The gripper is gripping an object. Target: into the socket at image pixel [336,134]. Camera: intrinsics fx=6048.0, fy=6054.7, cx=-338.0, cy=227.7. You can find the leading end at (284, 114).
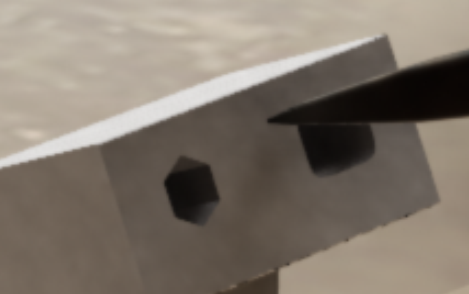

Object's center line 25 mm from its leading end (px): (450, 85)
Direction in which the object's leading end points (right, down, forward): [-0.59, 0.10, 0.80]
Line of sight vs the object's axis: 42.6 degrees
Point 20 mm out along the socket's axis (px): (467, 103)
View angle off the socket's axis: 43.4 degrees
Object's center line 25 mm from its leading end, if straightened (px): (449, 73)
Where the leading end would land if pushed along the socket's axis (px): (274, 116)
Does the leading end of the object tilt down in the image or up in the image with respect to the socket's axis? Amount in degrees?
Up, 2.8 degrees
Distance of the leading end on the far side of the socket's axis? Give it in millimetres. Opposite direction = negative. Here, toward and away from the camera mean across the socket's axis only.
-8.0
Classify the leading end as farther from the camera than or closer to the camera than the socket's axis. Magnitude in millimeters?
Closer, 8.0 mm
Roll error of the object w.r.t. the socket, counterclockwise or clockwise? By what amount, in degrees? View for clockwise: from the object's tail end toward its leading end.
Counterclockwise, 0.9 degrees
